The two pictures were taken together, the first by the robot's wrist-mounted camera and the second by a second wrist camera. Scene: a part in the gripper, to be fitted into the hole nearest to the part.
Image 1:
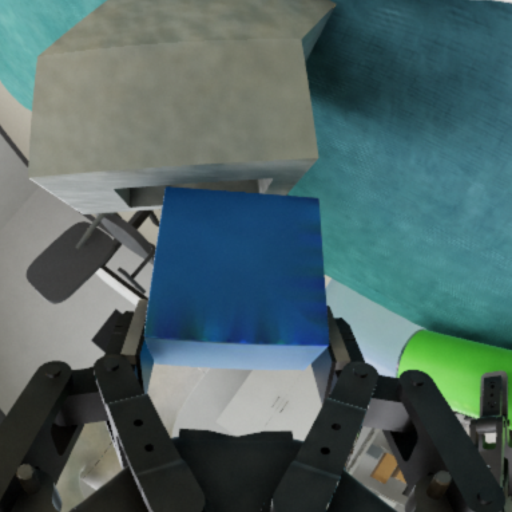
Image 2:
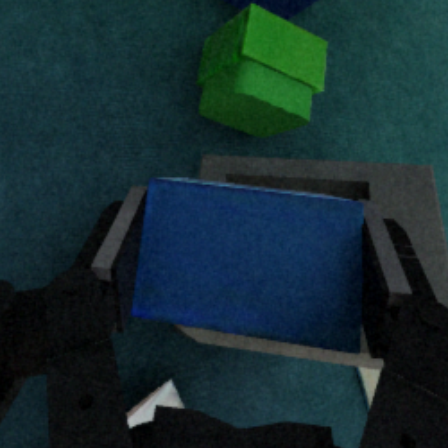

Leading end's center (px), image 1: [239, 217]
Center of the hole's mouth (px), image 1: [194, 194]
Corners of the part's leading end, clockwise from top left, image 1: [165, 185], [319, 197], [300, 243], [168, 234]
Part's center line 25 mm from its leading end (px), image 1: [237, 268]
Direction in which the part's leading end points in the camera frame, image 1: [0.01, -0.83, 0.56]
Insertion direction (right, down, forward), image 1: [-0.09, -0.98, 0.17]
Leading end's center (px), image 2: [245, 231]
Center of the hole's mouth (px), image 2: [293, 221]
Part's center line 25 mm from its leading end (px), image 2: [245, 239]
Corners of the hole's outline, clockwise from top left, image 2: [224, 173], [368, 181], [378, 282], [213, 264]
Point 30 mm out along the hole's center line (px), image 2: [291, 195]
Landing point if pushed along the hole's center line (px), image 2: [249, 242]
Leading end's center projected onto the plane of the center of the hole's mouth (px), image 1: [236, 186]
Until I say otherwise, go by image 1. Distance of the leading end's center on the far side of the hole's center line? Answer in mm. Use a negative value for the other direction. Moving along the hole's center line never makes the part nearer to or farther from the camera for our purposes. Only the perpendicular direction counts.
-10
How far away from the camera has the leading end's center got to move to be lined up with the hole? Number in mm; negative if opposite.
+10
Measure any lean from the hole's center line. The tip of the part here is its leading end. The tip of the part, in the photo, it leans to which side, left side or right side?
right
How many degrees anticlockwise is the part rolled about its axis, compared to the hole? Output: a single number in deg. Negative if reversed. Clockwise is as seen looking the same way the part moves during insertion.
-2
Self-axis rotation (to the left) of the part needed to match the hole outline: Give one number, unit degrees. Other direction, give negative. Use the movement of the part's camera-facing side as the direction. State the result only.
+2
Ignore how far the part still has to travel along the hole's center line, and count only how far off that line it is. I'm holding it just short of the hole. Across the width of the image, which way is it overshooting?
To the right.
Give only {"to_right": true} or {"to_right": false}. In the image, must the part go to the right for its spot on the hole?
{"to_right": false}
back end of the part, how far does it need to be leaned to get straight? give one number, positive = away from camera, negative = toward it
+24°
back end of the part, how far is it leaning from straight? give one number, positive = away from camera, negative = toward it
-24°
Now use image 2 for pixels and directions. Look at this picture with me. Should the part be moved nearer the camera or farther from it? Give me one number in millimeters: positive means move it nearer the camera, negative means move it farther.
-6 mm
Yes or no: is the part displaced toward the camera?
Yes
